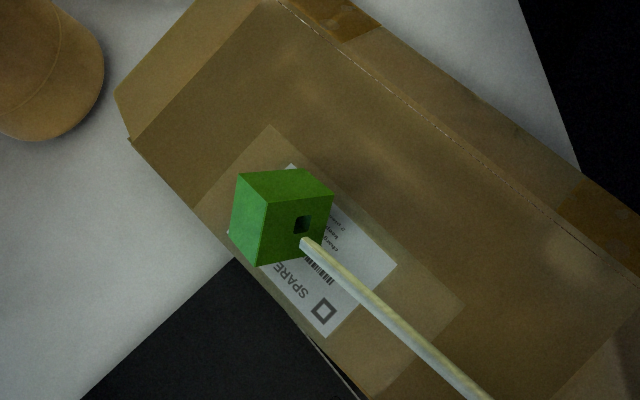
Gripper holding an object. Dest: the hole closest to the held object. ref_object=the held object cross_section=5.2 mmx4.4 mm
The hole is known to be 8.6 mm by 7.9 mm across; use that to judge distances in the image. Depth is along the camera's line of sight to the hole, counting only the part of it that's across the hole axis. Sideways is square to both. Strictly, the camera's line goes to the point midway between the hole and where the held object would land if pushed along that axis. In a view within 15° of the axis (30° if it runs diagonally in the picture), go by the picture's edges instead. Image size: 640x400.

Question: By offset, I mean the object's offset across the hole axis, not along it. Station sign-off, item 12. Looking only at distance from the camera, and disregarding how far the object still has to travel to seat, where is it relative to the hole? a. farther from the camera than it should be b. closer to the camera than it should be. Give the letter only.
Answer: b
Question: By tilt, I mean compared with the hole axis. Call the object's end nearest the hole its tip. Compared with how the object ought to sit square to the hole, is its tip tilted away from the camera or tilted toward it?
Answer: Toward it
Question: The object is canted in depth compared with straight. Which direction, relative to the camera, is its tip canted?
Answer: Toward the camera
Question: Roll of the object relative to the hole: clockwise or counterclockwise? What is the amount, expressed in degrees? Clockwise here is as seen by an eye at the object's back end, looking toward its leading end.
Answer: Can't tell exactly from this view: somewhere between 6 degrees clockwise and 23 degrees counterclockwise. I'd look again from closer, or from another side.
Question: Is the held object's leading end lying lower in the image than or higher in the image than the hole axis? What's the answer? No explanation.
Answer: Lower
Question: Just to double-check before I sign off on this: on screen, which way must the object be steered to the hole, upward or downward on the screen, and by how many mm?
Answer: Upward, 4.8 mm
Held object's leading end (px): [302, 241]
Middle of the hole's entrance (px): [302, 224]
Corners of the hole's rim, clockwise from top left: [296, 216], [312, 214], [308, 231], [292, 234]
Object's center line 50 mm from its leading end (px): [394, 323]
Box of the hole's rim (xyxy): [292, 214, 312, 234]
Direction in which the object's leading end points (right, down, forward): [-0.64, -0.50, 0.58]
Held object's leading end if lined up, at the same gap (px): [313, 235]
